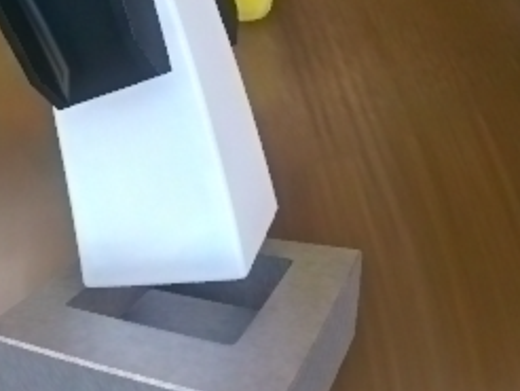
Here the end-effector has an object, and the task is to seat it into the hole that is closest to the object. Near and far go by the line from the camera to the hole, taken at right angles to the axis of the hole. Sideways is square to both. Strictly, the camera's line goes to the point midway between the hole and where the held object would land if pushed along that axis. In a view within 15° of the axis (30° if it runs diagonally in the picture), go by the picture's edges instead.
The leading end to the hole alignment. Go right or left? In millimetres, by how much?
left, 0.6 mm
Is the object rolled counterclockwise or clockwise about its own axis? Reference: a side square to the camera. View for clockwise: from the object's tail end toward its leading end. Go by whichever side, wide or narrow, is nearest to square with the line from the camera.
clockwise
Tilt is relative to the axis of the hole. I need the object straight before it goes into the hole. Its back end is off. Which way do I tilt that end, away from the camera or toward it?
Toward the camera.
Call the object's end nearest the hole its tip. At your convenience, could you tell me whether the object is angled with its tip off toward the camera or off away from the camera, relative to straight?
Toward
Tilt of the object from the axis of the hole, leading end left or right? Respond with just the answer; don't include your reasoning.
right
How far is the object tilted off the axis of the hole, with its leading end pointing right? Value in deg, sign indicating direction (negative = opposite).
+10
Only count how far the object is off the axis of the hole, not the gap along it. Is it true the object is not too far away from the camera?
No
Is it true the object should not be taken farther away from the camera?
Yes
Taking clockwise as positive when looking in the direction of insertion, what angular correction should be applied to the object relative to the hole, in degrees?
7°
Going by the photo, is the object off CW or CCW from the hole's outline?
It's off 7° CCW.
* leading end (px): (187, 248)
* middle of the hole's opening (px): (185, 282)
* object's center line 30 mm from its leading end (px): (153, 110)
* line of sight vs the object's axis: 69 degrees
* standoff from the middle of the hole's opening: 4.6 mm
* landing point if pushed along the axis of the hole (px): (187, 268)
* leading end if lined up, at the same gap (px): (184, 262)
